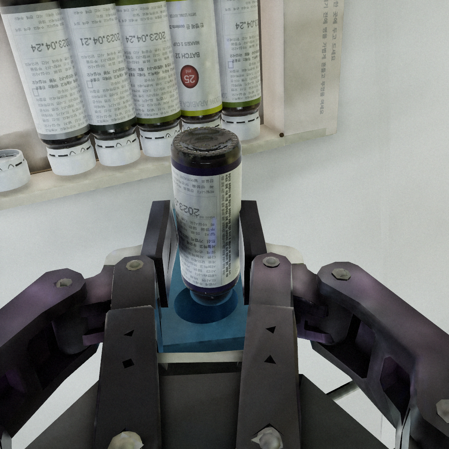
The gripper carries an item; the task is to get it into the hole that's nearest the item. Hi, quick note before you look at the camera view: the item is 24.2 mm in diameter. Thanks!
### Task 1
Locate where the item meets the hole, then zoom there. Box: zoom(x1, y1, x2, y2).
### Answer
zoom(70, 110, 350, 390)
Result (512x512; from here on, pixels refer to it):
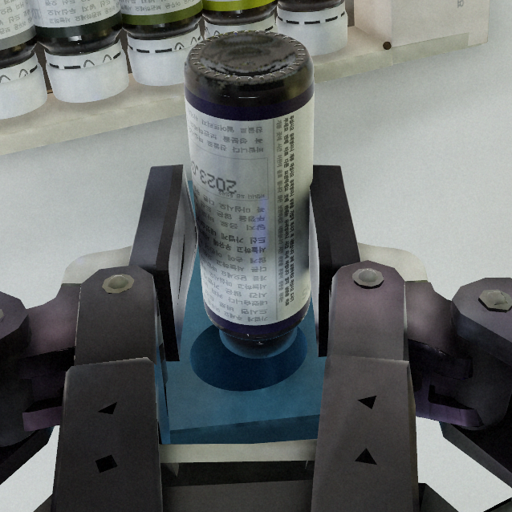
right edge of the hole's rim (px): (307, 341)
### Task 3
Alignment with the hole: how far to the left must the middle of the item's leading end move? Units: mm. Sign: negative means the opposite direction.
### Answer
2.9
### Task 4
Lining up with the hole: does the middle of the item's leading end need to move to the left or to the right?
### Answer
left
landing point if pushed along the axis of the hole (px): (260, 348)
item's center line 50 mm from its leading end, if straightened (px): (234, 135)
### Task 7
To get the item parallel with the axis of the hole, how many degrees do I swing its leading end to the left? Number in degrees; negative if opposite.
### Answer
-3
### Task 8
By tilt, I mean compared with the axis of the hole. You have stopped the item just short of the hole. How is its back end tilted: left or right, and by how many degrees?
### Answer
Right, 3°
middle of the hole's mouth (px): (248, 349)
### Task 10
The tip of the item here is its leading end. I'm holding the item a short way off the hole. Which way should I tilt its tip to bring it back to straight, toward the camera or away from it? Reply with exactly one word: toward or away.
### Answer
toward
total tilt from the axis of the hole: 8°
